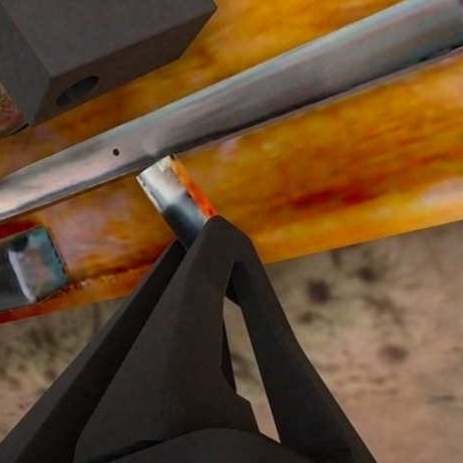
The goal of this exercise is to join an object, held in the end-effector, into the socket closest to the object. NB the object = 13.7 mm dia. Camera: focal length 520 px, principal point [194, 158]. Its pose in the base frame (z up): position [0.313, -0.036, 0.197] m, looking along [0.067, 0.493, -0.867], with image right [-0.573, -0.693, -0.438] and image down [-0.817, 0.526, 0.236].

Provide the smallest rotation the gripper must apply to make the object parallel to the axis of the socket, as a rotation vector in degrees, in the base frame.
[0, -1, 0]
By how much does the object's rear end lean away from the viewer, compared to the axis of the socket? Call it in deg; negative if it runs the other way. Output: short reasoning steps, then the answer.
If it were straight, the object would be seen about 84° from end-on
It's seen about 84° from end-on
Its rear end leans 84 - 84 = 0°
Answer: 0
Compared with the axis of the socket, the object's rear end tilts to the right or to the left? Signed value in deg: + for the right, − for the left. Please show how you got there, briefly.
Leading end at [154, 165]
20 mm back along its center line: [194, 222]
If it were straight, that would be at [194, 222]
The difference has a component of 0.3 px to the left
At about 3.49 px/mm, that's 0.3 / 3.49 = 0.1 mm
Its rear end leans asin(0.1 / 20) = 0° that way
Answer: 0
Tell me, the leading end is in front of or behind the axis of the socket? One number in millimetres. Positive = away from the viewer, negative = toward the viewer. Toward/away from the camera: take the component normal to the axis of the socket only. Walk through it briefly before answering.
Leading end at [154, 165], socket at [77, 91]
Gap along the axis ≈ 29.5 mm
Pushed straight in, it lands at [97, 83]
Its miss has a component of 4.6 px away from the viewer
Scale that way ≈ 1.03 px/mm
Offset = 4.6 / 1.03 = 4.5 mm
Answer: +4.5
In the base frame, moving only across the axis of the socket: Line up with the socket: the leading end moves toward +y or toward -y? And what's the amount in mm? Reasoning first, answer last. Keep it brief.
Move to the right ≈ -6.1 mm, along [0.00, -0.82, -0.57]
Move away from the viewer ≈ -4.5 mm, along [0.00, 0.57, -0.82]
y: -6.1 × -0.82 + -4.5 × 0.57 = 2.4 mm
Answer: 2.4 mm +y
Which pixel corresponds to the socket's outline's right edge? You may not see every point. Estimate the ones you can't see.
[98, 77]
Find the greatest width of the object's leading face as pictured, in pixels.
46
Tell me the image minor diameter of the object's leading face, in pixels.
5
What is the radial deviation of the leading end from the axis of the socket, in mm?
7.6
